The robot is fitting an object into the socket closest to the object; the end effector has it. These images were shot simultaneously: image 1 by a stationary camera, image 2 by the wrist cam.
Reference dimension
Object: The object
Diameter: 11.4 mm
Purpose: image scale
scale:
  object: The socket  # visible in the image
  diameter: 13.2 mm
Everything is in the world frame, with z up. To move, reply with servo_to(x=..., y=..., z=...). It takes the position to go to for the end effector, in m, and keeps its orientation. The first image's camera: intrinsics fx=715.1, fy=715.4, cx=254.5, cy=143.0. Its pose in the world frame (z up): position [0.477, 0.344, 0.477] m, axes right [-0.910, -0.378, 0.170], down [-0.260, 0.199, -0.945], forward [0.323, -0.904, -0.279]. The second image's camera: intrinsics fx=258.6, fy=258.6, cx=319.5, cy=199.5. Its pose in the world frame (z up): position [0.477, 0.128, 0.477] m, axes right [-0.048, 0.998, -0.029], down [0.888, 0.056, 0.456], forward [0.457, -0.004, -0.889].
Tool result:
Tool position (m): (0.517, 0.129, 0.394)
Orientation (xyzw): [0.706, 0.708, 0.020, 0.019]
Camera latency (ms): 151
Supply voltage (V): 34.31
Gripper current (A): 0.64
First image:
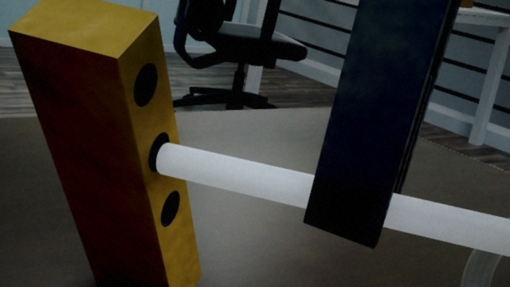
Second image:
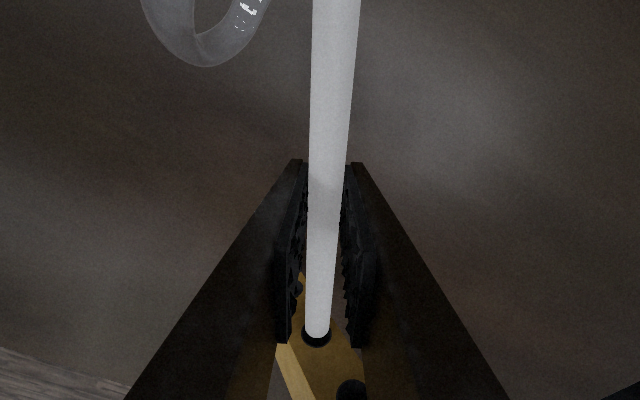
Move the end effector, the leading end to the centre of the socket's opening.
servo_to(x=0.519, y=0.129, z=0.396)
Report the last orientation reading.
[0.706, 0.708, 0.020, 0.019]
